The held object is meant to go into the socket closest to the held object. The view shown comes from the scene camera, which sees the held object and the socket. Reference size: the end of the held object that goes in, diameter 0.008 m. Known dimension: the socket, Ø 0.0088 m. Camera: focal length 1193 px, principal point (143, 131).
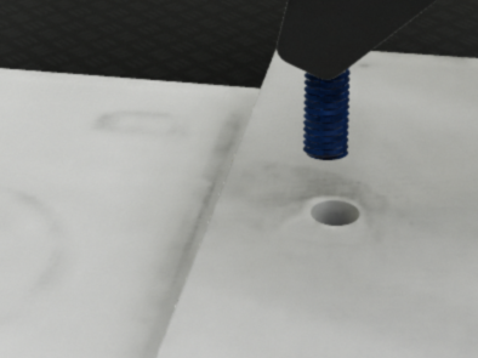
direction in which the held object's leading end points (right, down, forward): [0.04, 0.94, 0.35]
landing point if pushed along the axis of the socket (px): (323, 213)
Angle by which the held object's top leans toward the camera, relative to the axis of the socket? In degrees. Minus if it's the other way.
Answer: -7.0
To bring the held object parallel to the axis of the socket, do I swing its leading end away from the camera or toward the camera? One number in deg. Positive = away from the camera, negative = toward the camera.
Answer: 7.0
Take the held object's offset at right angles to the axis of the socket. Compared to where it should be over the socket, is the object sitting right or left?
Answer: left
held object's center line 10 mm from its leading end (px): (326, 100)
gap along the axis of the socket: 12.9 mm
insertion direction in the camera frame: [0.04, 0.89, 0.46]
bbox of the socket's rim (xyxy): [310, 199, 358, 224]
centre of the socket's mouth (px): (334, 212)
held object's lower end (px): (325, 152)
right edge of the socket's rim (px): (359, 213)
